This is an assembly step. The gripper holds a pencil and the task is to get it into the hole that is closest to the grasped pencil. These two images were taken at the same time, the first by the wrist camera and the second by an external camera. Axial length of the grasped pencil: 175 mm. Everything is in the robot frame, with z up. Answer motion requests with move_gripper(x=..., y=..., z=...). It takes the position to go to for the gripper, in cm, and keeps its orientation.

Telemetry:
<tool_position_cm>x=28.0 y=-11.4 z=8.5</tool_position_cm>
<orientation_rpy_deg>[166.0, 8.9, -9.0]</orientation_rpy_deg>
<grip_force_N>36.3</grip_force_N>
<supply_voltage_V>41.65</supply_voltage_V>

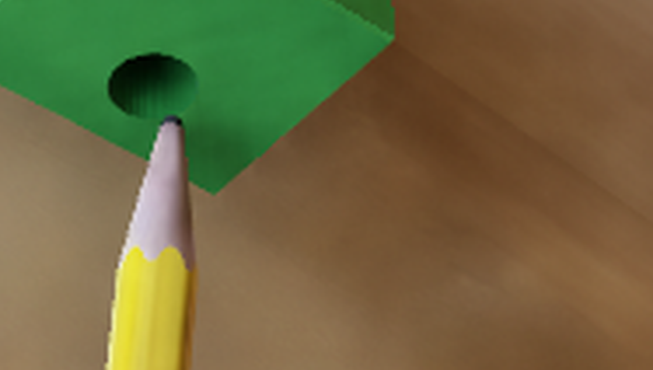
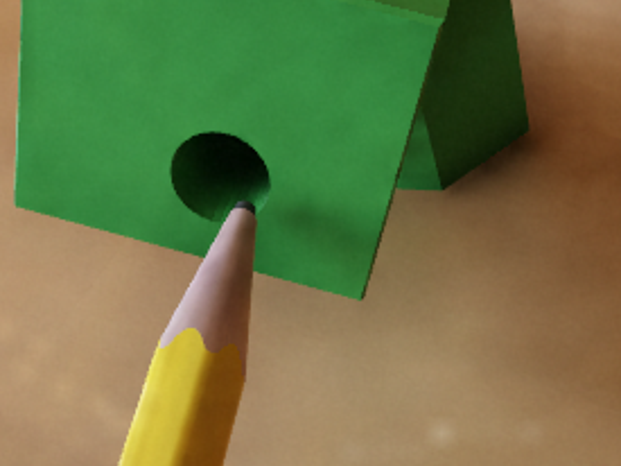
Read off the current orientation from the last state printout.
[166.0, 8.9, -9.0]
